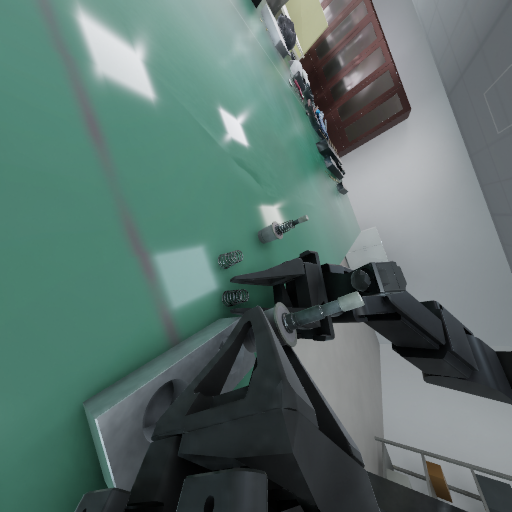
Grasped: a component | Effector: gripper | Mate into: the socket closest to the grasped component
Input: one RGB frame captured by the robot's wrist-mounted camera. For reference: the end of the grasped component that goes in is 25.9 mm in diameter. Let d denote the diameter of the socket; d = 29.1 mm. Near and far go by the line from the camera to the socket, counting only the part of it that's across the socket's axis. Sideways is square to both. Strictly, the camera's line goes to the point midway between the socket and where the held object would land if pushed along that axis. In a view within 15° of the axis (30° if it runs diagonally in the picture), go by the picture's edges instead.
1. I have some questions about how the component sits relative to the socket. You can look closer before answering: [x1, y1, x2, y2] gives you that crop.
[160, 190, 380, 410]
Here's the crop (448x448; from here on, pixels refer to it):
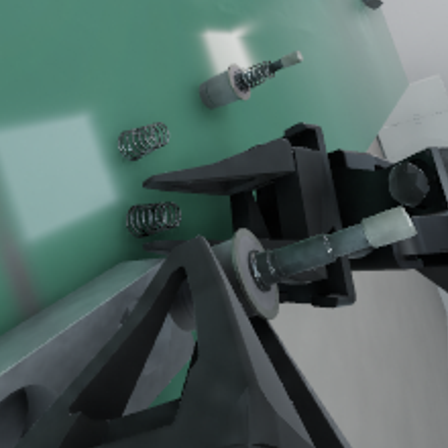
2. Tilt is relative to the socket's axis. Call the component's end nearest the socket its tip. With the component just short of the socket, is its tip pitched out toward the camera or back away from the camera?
Out toward the camera
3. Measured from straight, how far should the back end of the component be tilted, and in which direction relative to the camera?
7°, toward the camera
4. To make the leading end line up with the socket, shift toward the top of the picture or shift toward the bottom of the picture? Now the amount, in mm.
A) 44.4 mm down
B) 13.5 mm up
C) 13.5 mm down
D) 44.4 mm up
C
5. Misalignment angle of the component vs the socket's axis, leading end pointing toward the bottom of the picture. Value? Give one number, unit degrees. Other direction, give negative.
14
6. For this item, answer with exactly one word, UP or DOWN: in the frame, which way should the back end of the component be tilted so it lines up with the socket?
DOWN
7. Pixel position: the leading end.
(183, 296)
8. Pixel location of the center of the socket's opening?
(146, 333)
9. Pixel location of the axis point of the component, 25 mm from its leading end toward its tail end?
(239, 277)
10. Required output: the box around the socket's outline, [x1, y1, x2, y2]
[117, 294, 170, 375]
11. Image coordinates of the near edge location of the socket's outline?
(117, 333)
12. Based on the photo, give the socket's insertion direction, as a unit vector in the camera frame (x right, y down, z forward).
[-0.76, 0.28, 0.59]
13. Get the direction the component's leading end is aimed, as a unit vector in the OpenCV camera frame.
[-0.81, 0.44, 0.37]
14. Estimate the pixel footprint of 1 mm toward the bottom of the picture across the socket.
2.8
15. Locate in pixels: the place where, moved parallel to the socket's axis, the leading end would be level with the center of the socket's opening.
(142, 296)
